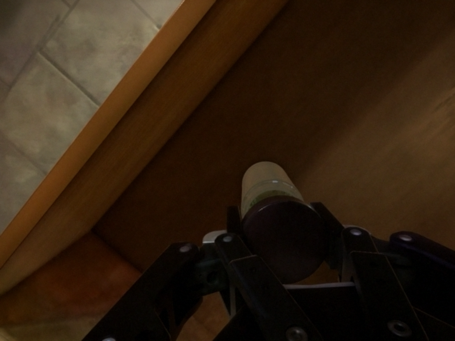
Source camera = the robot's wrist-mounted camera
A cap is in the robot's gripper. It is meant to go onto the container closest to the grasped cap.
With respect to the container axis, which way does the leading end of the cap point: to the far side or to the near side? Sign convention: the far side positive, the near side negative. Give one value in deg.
+1

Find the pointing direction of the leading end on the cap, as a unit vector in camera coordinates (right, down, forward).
[-0.02, -0.15, 0.99]

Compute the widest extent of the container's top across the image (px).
64 px

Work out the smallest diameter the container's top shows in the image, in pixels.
59 px

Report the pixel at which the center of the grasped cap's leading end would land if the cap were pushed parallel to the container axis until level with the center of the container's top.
(275, 219)

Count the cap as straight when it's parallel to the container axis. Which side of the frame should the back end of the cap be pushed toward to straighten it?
Left

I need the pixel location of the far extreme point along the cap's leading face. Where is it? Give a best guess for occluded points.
(289, 271)

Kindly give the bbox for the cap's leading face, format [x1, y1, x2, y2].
[238, 194, 320, 273]

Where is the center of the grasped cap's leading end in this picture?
(279, 235)

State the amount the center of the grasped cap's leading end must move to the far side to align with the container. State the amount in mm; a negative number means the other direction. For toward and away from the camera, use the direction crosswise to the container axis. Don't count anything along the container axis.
-2

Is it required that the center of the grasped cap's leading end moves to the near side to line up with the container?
Yes

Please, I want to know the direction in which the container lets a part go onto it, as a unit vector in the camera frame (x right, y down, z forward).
[0.07, -0.19, 0.98]

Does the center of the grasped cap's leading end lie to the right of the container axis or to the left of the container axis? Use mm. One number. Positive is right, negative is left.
0

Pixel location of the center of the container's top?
(274, 217)
